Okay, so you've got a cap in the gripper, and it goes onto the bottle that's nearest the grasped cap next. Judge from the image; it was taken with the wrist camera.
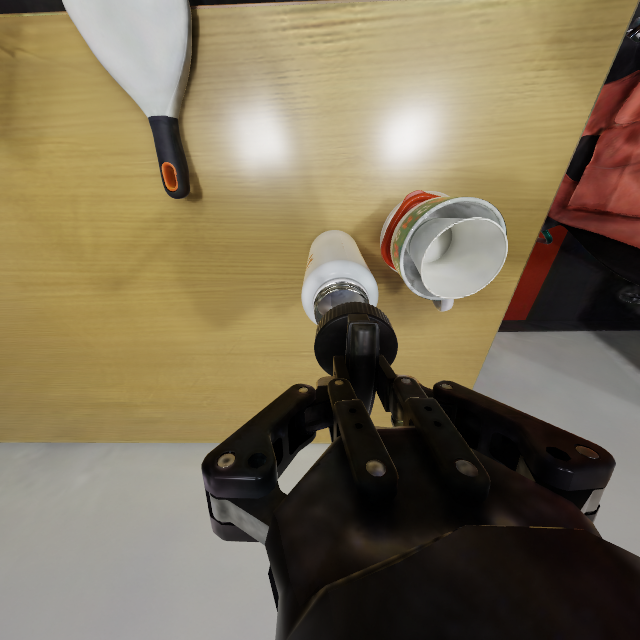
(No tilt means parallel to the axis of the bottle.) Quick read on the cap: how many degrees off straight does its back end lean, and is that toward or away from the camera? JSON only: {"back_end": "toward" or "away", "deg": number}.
{"back_end": "toward", "deg": 3}

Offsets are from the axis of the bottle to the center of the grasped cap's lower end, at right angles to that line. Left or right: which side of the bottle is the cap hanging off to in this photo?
right

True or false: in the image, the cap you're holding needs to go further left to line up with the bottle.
True

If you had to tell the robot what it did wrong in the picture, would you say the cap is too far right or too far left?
I'd say it's too far right.
